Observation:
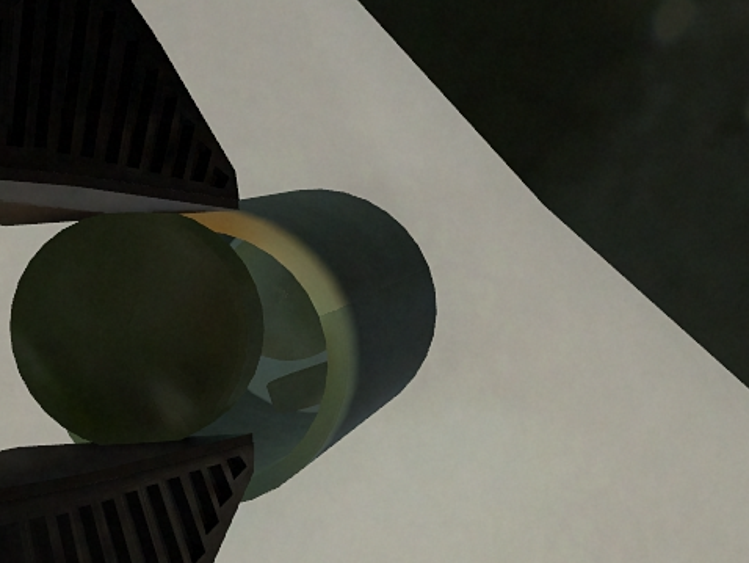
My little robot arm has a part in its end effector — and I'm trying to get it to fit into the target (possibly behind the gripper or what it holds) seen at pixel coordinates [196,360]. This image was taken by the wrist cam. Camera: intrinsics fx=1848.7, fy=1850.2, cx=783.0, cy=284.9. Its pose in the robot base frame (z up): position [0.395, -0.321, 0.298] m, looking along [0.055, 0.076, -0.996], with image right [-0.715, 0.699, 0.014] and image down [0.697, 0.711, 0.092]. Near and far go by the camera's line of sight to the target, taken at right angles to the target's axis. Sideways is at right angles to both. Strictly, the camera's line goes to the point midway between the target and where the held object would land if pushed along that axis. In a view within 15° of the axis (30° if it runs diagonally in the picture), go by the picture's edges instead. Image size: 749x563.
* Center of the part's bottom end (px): (149, 324)
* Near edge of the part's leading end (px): (256, 282)
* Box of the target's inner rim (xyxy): [65, 230, 327, 488]
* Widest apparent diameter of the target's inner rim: 265 px
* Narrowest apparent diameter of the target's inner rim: 255 px
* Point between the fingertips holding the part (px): (126, 328)
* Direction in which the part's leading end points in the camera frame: [0.02, -0.11, 0.99]
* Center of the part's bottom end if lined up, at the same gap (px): (126, 391)
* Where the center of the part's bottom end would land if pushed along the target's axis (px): (216, 301)

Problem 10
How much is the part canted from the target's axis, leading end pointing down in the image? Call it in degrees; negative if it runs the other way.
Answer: 0

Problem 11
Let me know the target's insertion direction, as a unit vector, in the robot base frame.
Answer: [0.00, 0.00, -1.00]

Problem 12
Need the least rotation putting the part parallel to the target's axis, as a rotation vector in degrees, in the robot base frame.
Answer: [-1, -2, 0]

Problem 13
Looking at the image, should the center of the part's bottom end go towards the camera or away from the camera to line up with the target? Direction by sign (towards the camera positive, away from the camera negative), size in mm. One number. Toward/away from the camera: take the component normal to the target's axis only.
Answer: -5

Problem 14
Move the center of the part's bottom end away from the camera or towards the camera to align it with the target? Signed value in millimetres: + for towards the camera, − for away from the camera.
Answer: -5

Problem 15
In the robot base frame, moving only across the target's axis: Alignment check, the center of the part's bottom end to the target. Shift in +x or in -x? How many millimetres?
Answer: 7 mm +x

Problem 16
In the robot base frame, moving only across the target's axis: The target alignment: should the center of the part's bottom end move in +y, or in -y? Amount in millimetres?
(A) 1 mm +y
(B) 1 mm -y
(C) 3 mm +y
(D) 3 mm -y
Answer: C

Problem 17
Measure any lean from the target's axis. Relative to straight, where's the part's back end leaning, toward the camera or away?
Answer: It's leaning away from the camera.
